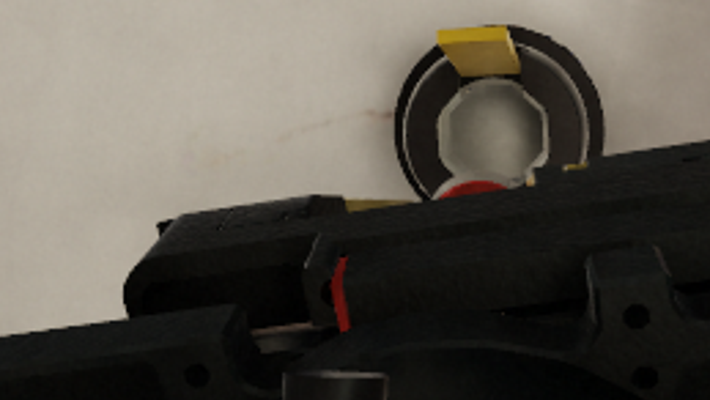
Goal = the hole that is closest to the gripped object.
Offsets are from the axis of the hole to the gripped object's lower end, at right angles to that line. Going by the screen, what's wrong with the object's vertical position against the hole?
It's low
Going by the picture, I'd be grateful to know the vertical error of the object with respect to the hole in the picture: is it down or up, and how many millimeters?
Down, 12.0 mm
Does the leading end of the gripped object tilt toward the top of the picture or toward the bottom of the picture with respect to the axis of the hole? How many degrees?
Unclear from this view: probably between 14° up and 29° down. A closer look or another angle would help.
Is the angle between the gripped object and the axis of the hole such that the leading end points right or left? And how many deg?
Hard to tell from this view: somewhere between 34° left and 9° right. I'd look again from closer, or from another side.
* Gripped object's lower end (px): (480, 221)
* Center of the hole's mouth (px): (493, 144)
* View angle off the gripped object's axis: 21°
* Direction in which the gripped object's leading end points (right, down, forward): [0.05, -0.22, 0.97]
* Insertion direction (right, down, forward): [0.14, -0.08, 0.99]
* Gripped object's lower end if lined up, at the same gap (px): (480, 162)
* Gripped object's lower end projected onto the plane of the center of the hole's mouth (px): (494, 195)
